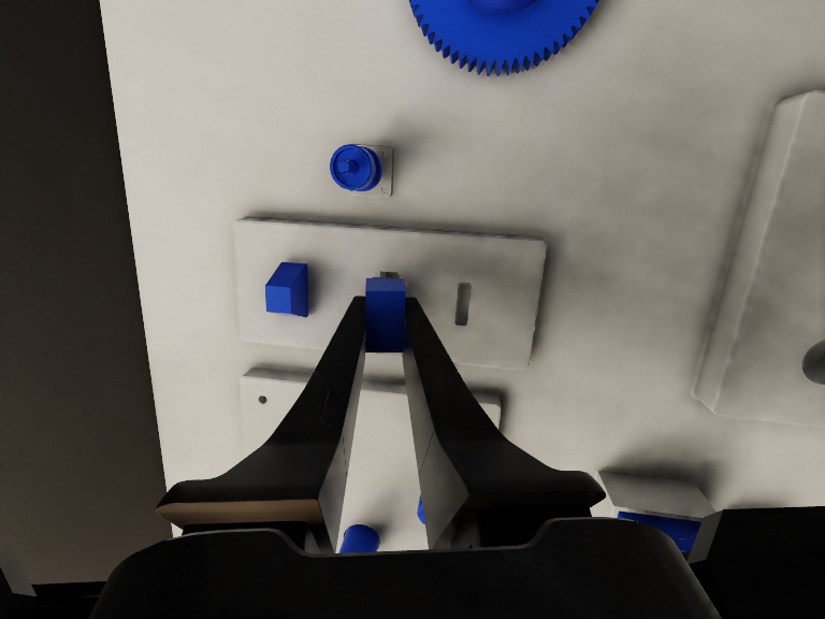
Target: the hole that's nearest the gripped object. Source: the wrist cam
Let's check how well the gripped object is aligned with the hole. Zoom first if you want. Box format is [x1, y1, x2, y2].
[330, 240, 440, 350]
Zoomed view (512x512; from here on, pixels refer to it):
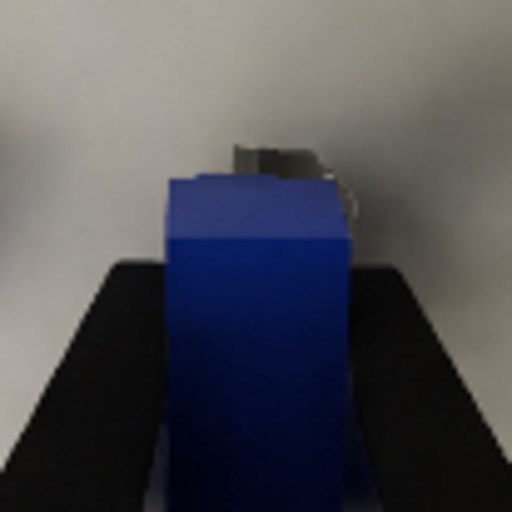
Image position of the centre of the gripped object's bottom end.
(246, 272)
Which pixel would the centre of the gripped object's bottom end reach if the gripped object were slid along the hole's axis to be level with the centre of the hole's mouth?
(253, 264)
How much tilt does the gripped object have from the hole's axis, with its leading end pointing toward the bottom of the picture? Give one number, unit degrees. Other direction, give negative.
-3
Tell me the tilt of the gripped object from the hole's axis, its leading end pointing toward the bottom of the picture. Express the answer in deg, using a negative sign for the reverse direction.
-3
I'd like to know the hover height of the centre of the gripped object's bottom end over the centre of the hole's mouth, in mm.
2.7 mm
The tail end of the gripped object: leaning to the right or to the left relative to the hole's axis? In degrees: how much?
right, 13°
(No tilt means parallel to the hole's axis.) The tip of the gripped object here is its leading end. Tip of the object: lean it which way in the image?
Right
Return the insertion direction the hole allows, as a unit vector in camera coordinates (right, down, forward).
[0.13, -0.28, 0.95]
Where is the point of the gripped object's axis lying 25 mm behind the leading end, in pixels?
(255, 382)
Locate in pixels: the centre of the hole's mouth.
(289, 262)
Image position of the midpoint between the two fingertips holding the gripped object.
(236, 306)
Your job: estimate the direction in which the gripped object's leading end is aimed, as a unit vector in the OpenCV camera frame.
[-0.09, -0.33, 0.94]
